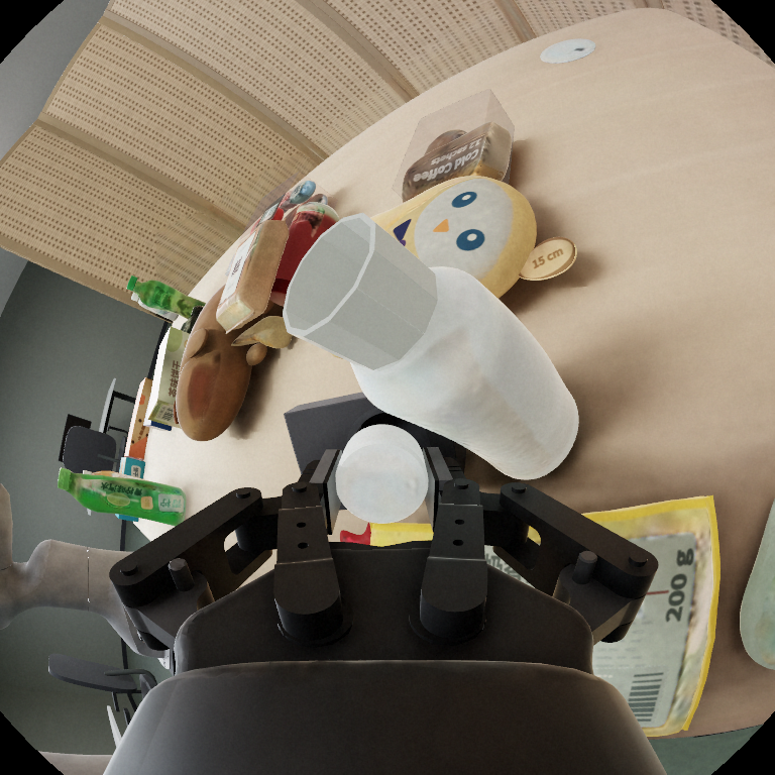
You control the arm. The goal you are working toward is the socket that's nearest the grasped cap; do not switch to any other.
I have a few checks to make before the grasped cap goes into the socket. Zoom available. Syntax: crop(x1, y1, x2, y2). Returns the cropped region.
crop(310, 390, 480, 560)
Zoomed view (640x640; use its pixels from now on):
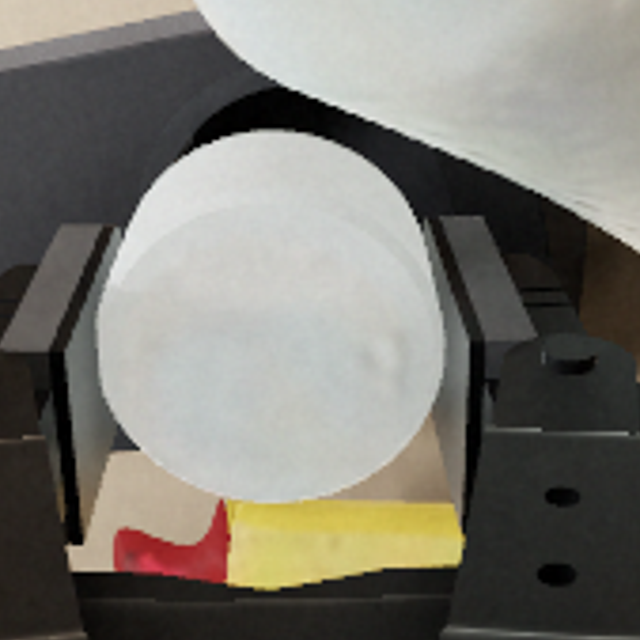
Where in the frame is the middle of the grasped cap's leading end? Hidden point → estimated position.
(274, 273)
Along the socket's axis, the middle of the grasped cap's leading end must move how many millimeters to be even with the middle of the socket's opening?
11.5 mm
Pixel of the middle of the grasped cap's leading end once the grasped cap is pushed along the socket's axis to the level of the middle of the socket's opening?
(286, 241)
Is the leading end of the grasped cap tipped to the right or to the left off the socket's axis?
Left
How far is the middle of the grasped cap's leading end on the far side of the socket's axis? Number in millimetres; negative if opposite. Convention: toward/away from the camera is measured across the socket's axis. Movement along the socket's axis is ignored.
+2.6
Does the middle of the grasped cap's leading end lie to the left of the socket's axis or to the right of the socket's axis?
Left
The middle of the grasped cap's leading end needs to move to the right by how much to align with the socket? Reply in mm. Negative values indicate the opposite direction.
+1.9
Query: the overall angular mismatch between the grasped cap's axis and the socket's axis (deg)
6°
